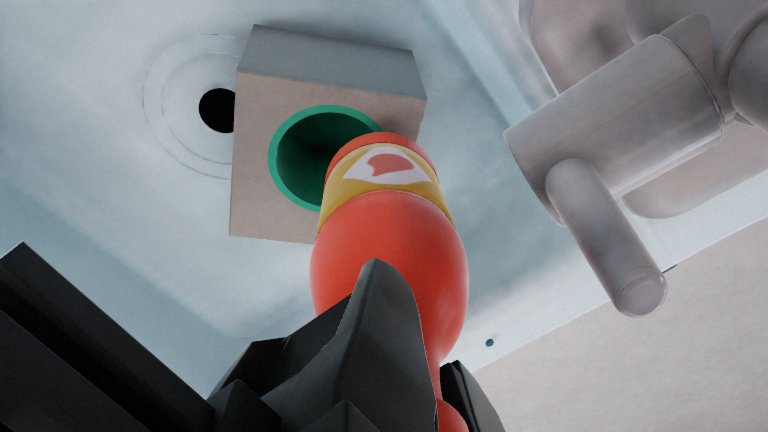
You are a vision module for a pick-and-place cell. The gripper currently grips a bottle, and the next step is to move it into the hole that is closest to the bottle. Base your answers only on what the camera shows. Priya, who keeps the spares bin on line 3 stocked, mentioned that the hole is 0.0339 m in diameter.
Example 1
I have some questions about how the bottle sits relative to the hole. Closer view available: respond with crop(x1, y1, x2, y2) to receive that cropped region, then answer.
crop(190, 40, 550, 400)
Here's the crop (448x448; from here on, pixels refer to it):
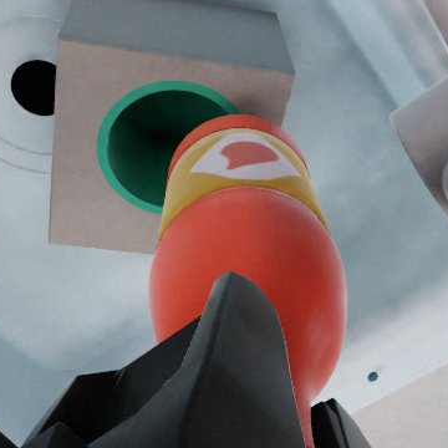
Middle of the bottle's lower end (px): (237, 180)
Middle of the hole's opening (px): (175, 152)
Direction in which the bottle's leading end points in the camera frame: [-0.03, -0.39, 0.92]
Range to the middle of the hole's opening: 17.9 cm
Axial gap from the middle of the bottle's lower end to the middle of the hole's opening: 11.8 mm
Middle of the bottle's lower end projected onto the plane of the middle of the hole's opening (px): (234, 155)

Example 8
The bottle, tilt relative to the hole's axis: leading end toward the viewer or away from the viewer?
Away

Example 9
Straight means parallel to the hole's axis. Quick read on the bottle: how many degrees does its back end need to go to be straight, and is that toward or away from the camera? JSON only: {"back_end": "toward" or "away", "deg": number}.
{"back_end": "away", "deg": 12}

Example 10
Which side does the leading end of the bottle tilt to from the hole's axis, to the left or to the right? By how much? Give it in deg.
2 degrees right

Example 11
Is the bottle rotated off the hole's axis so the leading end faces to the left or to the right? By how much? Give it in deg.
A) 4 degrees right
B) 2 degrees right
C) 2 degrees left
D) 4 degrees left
B

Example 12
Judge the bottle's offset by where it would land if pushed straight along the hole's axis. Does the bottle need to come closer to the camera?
Yes.
